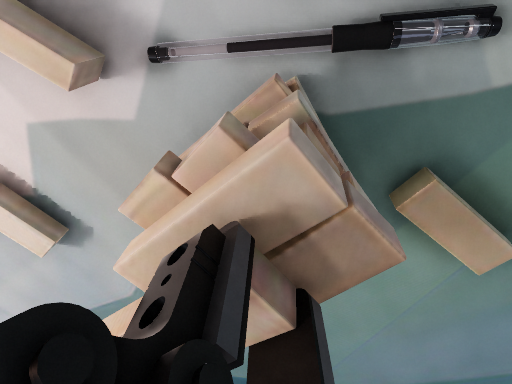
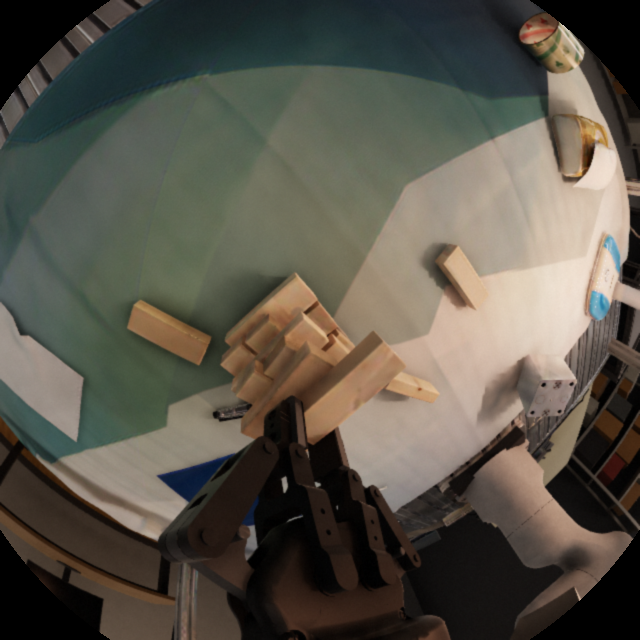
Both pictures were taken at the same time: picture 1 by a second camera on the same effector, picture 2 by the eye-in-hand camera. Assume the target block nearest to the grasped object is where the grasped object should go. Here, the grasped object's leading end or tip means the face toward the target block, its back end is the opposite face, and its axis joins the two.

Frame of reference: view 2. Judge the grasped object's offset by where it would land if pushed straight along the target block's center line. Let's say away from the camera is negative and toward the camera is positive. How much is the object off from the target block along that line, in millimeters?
+26.4 mm
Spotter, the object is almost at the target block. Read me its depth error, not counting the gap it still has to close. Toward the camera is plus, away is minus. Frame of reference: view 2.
+26.4 mm
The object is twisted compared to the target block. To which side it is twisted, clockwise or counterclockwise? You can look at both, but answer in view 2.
Clockwise
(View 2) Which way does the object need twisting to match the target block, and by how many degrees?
Counterclockwise, 2°
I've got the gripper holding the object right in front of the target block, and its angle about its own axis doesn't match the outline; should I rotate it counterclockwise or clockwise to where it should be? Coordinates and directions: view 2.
Rotate it 2° counterclockwise.
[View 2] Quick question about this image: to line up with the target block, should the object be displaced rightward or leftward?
It should be displaced leftward.
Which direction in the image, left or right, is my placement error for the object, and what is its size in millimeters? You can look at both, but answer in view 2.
Right, 17.2 mm
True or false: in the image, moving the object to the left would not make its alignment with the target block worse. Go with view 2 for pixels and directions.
True
